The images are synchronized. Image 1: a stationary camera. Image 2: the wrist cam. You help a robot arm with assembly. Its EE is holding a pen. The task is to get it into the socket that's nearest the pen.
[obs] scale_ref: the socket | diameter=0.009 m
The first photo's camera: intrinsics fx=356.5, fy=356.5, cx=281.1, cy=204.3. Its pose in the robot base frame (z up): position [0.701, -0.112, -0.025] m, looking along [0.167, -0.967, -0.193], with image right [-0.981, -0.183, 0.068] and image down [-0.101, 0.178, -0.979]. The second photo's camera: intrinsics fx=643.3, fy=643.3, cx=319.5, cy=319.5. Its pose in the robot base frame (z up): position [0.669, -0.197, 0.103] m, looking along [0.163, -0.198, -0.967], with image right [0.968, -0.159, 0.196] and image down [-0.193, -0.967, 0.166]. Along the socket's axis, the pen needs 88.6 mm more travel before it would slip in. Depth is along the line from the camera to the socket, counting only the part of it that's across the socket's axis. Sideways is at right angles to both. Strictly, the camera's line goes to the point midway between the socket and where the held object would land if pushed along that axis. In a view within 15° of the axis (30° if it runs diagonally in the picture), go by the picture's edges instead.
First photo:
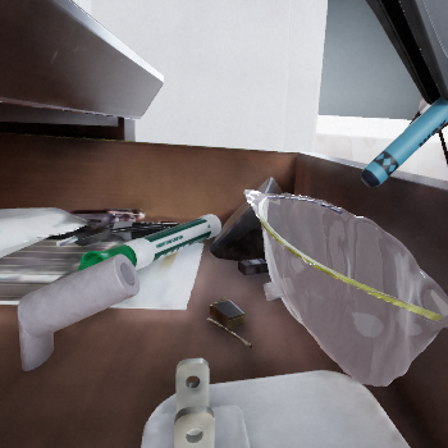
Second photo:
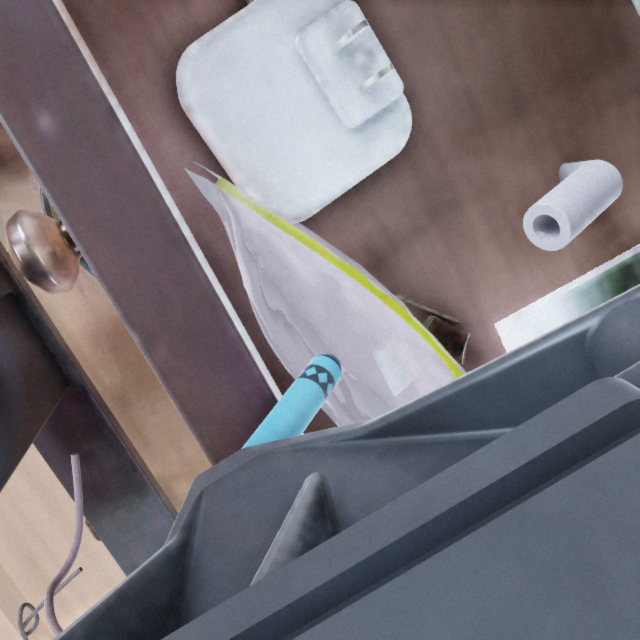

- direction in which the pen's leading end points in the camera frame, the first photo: [-0.73, 0.68, -0.04]
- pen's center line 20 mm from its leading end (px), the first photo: (407, 143)
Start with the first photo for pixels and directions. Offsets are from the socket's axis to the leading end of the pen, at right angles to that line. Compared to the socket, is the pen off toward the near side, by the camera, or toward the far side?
Toward the near side, 8.0 mm.
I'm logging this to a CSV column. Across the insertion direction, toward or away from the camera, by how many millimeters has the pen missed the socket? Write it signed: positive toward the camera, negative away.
8.0
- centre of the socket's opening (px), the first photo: (128, 274)
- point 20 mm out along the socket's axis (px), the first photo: (180, 250)
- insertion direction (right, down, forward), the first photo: [-0.91, 0.41, -0.04]
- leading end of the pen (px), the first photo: (365, 182)
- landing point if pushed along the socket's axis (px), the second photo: (528, 203)
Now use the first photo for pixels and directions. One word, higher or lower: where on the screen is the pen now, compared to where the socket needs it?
lower
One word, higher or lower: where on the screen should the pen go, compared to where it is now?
higher
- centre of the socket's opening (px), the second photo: (546, 228)
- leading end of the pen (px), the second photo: (331, 362)
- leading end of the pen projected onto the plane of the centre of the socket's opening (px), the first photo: (124, 291)
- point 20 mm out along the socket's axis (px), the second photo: (511, 258)
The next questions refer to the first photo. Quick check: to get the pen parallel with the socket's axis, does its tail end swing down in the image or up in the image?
down
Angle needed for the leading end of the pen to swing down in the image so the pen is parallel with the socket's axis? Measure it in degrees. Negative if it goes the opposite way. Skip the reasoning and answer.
-19
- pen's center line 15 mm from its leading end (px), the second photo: (301, 402)
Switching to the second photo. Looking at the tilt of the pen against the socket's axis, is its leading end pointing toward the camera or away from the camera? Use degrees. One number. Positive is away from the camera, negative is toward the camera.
15
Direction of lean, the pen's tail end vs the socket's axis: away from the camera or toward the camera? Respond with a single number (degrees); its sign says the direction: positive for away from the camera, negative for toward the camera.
-15
